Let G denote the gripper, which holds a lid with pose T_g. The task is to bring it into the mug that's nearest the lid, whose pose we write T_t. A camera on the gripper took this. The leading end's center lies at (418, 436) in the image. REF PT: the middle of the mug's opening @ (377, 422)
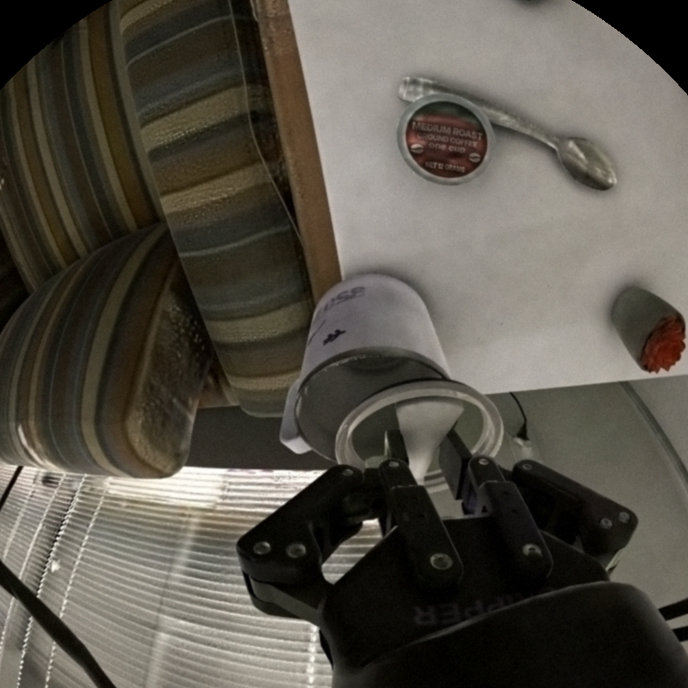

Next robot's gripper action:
Move the lid 21 mm left and 13 mm to the near side. Then slide it straight in.
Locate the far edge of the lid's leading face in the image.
(419, 477)
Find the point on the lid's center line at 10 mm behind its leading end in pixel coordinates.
(421, 451)
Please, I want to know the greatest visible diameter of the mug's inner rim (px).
161
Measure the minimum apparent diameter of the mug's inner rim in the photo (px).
110
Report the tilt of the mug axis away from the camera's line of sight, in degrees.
48.3
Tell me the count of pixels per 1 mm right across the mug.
1.9
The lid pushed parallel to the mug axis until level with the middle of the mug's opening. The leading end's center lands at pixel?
(418, 433)
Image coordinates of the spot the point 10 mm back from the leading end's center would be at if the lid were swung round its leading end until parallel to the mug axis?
(420, 451)
